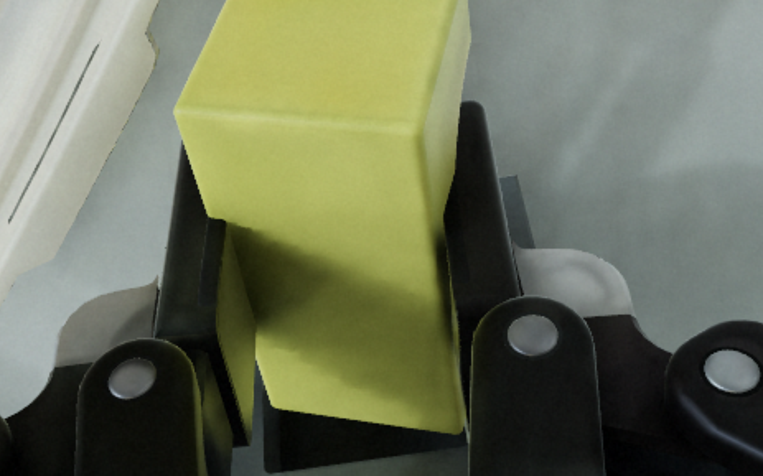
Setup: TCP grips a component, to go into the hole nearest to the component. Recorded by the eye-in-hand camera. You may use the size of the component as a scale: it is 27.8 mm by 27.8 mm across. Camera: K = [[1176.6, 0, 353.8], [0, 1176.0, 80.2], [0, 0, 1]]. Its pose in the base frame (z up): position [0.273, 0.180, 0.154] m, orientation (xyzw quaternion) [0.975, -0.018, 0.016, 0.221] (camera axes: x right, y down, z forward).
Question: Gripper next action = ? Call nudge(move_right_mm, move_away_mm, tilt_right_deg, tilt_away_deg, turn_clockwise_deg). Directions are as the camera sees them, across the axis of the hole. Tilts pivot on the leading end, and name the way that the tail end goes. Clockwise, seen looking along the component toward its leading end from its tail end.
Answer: nudge(-4.9, -1.8, 0, 1, -18)
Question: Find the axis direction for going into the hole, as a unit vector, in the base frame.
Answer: [0.11, -0.96, -0.27]
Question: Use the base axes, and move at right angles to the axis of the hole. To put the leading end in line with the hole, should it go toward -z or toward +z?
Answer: +z
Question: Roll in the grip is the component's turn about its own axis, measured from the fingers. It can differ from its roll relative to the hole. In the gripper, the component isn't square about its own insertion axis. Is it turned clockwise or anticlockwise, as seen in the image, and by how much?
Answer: clockwise, 16°
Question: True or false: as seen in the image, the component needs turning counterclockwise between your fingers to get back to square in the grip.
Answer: True
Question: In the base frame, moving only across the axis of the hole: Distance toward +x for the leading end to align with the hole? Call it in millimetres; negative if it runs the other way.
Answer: -4.6
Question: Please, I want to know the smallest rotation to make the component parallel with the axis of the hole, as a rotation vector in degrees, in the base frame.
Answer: [-1, 0, 0]
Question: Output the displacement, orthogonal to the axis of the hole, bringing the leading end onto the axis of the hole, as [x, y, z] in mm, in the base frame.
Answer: [-4.6, -1.2, 2.1]
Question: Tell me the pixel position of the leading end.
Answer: (385, 341)
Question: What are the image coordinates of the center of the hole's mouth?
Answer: (358, 372)
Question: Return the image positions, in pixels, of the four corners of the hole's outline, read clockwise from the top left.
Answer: (260, 307), (442, 281), (470, 445), (264, 474)
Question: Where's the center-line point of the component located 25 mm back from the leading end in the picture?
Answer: (364, 232)
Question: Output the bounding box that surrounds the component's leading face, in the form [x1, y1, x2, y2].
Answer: [270, 257, 493, 438]
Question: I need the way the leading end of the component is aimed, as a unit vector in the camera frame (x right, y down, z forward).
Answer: [0.13, 0.73, 0.67]
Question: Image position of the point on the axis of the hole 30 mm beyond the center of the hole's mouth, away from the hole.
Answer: (329, 241)
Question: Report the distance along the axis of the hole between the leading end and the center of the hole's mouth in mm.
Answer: 3.6 mm
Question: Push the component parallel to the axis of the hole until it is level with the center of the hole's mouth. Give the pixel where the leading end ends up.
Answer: (388, 355)
